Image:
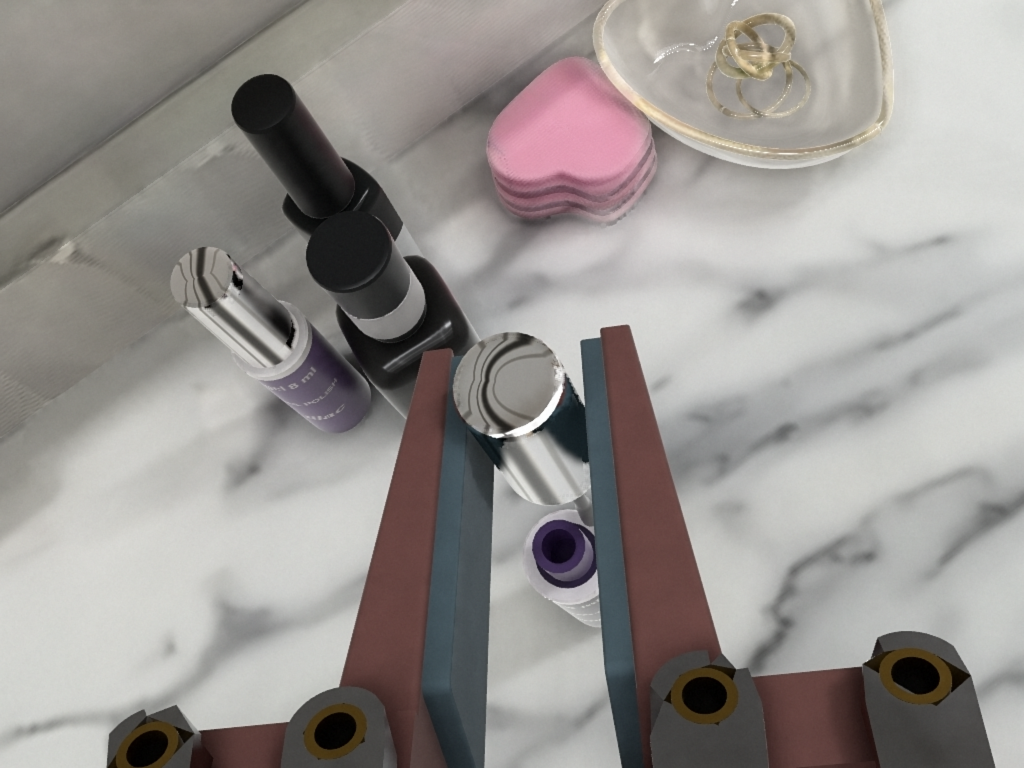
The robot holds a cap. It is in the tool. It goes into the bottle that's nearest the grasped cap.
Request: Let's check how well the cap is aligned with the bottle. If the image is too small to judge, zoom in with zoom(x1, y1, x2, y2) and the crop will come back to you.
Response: zoom(500, 410, 680, 590)
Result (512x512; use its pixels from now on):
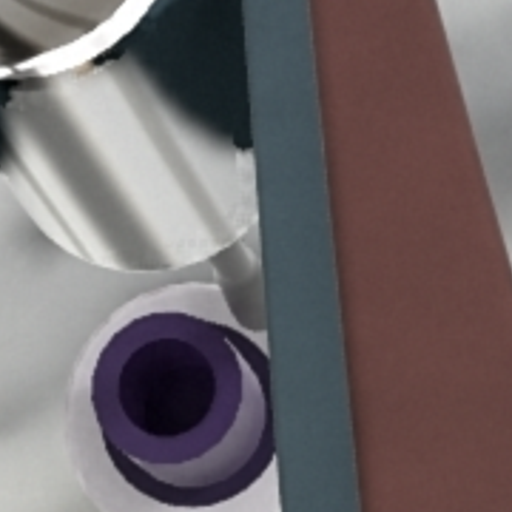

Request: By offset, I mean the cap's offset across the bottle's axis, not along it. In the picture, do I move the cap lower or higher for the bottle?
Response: Move it lower in the picture.

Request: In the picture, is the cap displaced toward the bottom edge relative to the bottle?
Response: No

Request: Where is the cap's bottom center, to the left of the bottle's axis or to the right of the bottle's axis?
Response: right

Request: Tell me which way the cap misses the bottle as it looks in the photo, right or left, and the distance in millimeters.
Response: Right, 7 millimeters

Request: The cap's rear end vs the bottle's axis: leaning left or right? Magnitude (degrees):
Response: 1° left
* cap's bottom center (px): [258, 304]
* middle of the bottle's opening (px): [167, 387]
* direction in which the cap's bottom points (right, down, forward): [0.20, 0.32, 0.93]
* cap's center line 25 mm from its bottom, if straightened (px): [212, 223]
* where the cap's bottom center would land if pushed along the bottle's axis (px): [268, 321]
